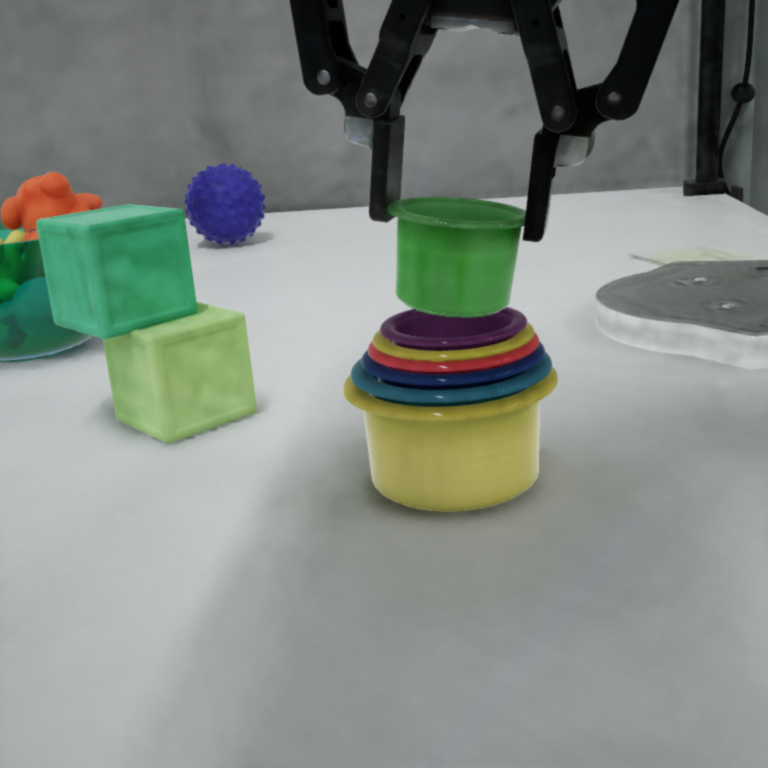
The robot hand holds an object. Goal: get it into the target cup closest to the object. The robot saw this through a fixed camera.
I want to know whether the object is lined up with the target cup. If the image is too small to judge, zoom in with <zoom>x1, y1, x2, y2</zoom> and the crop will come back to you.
<zoom>300, 190, 550, 440</zoom>
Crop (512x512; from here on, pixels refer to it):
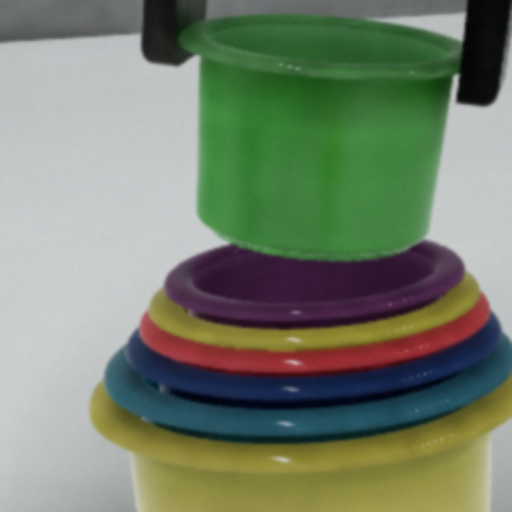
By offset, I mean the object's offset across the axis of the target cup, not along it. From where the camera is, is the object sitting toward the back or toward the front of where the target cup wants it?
front
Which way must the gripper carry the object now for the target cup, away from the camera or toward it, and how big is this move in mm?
Away from the camera, 8.9 mm.
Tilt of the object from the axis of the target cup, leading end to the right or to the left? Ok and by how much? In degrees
Left, 8°
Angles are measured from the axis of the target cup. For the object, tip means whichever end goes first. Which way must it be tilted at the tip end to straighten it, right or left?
right
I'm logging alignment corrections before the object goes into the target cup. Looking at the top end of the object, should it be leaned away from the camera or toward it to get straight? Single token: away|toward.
away
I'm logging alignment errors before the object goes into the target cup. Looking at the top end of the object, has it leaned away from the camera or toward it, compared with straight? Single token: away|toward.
toward
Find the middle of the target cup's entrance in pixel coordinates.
[312, 265]
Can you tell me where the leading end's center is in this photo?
[311, 230]
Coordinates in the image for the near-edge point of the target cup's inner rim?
[314, 300]
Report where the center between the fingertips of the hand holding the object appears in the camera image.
[322, 93]
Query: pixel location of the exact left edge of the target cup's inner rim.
[188, 273]
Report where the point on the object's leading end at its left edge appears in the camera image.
[200, 223]
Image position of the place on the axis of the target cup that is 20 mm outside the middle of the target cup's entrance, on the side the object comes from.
[307, 166]
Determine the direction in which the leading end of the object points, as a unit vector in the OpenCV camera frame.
[-0.06, 0.93, 0.36]
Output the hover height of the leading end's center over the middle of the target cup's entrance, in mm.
9.3 mm
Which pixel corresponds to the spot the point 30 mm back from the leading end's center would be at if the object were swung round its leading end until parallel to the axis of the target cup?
[302, 74]
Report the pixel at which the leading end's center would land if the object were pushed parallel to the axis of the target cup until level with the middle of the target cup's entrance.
[314, 277]
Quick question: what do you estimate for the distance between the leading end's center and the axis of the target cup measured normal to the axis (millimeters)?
8.9 mm
